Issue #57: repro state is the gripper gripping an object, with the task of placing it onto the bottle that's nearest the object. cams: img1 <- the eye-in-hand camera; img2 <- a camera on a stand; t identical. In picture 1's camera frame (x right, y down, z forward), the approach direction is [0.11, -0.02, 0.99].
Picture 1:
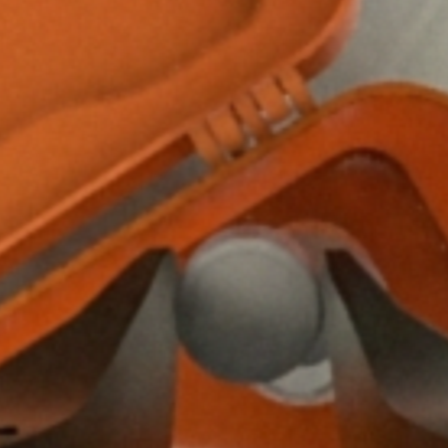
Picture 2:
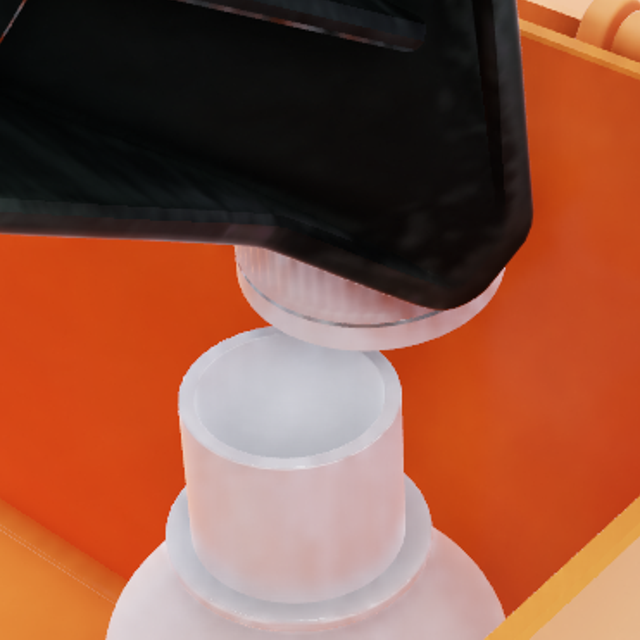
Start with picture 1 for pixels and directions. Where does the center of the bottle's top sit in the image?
[299, 348]
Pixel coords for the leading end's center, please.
[250, 294]
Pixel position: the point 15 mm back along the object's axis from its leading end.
[248, 308]
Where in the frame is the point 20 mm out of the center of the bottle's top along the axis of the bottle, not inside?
[296, 369]
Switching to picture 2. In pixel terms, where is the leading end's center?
[370, 260]
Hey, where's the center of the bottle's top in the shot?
[289, 393]
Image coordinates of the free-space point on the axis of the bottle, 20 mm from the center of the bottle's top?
[278, 235]
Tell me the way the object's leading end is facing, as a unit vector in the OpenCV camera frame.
[0.11, 0.79, 0.61]
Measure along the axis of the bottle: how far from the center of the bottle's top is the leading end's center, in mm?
7 mm
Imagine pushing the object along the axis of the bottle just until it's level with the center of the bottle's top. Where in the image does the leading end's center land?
[372, 311]
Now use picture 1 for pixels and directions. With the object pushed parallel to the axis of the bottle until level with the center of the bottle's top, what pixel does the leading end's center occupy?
[253, 290]
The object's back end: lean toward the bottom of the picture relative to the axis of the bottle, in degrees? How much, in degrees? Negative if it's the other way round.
2
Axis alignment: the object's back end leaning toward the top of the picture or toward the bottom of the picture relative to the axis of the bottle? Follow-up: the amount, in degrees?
Down, 2°
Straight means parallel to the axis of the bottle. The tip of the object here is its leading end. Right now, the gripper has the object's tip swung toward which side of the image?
Left
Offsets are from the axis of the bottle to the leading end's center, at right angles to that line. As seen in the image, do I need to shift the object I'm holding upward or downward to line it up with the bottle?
downward
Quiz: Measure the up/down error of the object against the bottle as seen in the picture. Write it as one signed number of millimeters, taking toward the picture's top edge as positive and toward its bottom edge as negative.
+12 mm
